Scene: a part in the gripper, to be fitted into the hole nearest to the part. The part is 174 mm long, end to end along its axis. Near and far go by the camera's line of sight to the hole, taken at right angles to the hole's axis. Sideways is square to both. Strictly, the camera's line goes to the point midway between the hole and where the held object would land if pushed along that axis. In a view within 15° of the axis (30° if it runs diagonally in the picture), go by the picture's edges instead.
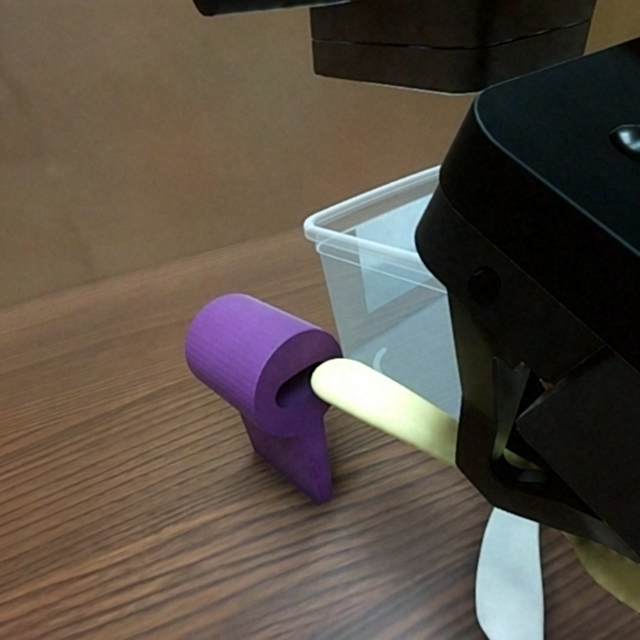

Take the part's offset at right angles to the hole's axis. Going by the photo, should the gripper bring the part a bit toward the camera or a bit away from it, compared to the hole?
A bit toward the camera, 2.3 mm.
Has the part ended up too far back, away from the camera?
Yes
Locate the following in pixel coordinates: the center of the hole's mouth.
(302, 384)
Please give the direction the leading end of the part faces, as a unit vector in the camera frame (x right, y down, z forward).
[-0.65, -0.28, 0.71]
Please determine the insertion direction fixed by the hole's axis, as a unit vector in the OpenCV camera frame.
[-0.66, -0.29, 0.69]
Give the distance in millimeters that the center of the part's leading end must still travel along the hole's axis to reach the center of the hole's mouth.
2.5 mm
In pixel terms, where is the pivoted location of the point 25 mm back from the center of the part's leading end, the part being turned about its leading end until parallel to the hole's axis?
(367, 394)
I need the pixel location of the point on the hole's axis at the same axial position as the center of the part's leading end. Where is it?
(306, 386)
